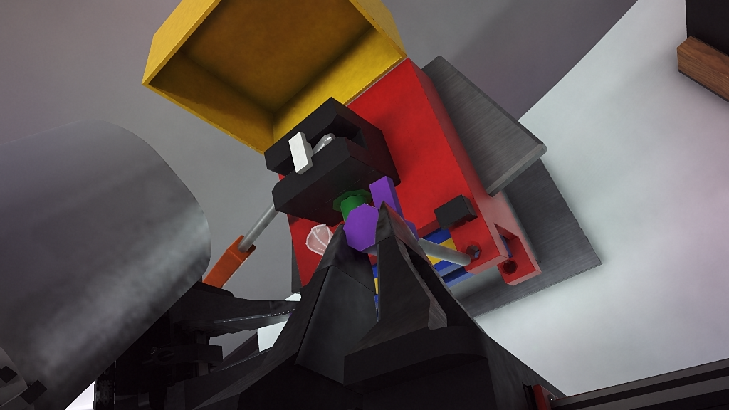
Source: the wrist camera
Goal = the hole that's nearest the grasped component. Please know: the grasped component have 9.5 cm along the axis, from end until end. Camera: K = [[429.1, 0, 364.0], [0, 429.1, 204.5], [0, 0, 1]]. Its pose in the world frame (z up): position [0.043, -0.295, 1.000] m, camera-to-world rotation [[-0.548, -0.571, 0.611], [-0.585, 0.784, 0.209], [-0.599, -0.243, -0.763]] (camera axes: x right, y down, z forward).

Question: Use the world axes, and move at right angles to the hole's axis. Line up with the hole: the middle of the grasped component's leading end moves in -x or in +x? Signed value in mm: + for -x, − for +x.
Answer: -4
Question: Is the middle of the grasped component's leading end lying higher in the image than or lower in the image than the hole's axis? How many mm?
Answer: lower, 5 mm
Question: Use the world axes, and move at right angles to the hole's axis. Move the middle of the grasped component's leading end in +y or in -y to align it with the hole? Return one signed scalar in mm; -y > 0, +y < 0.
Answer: 4
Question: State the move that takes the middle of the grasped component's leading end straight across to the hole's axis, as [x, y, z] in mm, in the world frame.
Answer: [3.8, -4.0, 0.0]
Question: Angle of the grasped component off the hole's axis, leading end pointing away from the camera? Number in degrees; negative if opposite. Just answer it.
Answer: 2
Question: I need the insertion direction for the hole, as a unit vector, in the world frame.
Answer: [0.00, 0.00, -1.00]
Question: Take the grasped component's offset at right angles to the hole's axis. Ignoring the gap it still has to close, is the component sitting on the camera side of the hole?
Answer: Yes
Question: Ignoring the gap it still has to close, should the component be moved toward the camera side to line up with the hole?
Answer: No
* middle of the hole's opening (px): (470, 251)
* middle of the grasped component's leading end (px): (468, 260)
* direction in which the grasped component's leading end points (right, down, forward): [0.58, 0.23, 0.78]
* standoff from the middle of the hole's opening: 3 mm
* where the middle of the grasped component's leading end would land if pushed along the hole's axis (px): (471, 261)
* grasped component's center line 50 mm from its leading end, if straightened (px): (421, 244)
